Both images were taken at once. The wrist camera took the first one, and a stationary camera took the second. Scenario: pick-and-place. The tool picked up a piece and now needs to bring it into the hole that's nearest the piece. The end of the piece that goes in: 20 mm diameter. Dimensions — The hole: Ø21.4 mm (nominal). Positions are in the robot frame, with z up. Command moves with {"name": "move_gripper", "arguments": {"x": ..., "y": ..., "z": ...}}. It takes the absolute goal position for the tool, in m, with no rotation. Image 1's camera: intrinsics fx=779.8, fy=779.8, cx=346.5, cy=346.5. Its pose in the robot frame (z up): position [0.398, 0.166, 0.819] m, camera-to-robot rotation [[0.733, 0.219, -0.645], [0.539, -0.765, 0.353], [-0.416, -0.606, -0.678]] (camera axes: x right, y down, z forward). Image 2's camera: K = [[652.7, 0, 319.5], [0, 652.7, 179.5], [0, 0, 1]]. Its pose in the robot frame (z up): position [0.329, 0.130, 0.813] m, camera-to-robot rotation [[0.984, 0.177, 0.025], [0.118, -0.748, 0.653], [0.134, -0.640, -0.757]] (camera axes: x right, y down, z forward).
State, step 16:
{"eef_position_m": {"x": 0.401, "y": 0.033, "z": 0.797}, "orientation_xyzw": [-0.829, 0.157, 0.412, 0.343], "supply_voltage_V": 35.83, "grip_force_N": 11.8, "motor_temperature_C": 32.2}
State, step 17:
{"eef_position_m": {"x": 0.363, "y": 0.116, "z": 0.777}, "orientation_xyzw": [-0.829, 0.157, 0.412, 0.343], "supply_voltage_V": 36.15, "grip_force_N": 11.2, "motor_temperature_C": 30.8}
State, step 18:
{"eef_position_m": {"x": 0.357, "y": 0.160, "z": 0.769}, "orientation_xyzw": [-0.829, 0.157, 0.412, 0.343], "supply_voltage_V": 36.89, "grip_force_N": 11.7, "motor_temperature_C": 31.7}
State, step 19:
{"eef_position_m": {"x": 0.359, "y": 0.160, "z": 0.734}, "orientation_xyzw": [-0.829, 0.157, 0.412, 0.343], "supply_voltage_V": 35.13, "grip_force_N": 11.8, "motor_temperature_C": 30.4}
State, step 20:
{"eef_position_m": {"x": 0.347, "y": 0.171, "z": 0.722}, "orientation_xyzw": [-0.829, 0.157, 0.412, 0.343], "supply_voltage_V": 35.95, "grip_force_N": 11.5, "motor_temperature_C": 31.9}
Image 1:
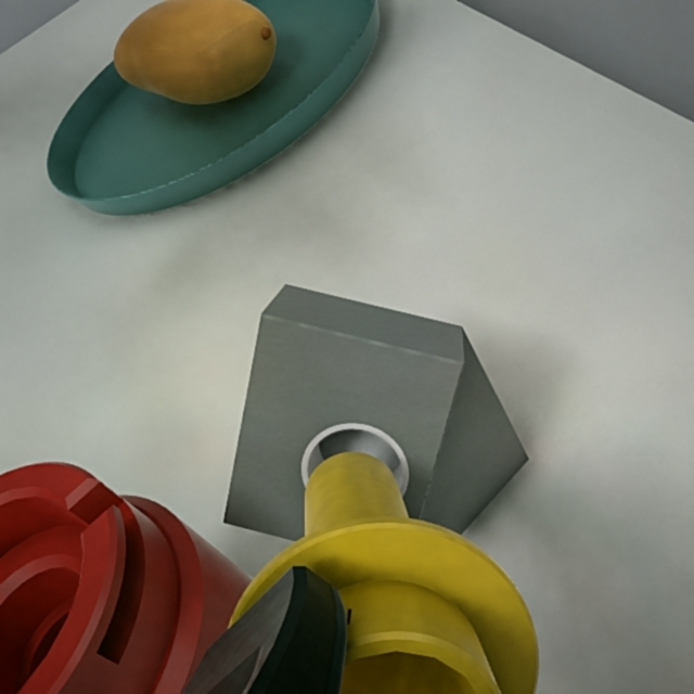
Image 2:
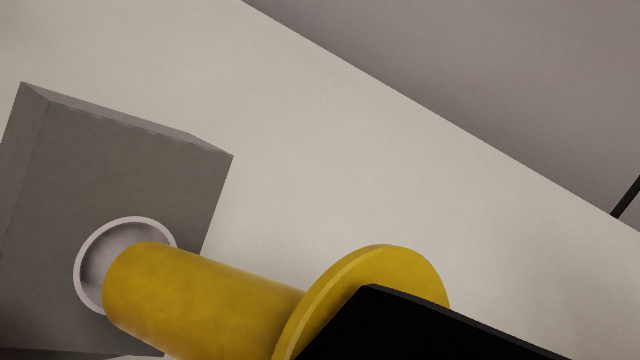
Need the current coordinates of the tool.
{"x": 0.347, "y": 0.171, "z": 0.722}
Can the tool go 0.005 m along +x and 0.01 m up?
{"name": "move_gripper", "arguments": {"x": 0.352, "y": 0.171, "z": 0.732}}
